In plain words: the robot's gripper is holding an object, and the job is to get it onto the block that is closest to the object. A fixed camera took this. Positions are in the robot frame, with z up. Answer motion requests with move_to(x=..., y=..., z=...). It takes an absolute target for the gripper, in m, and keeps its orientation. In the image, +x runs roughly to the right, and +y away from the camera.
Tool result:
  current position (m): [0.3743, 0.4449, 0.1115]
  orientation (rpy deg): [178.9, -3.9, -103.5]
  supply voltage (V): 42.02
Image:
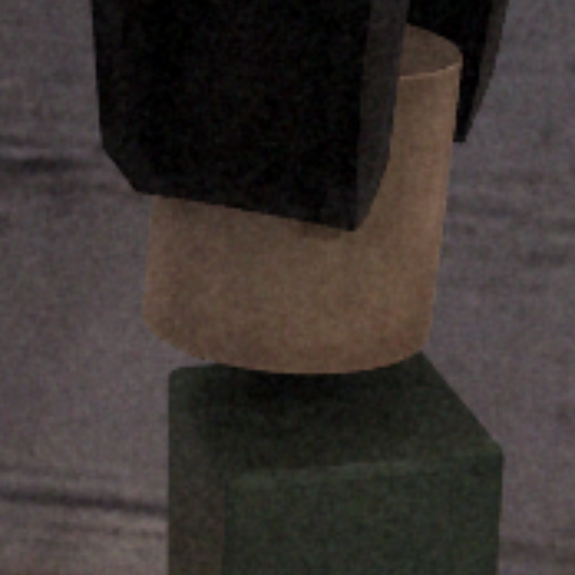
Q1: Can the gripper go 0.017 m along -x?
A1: move_to(x=0.3573, y=0.4449, z=0.1115)
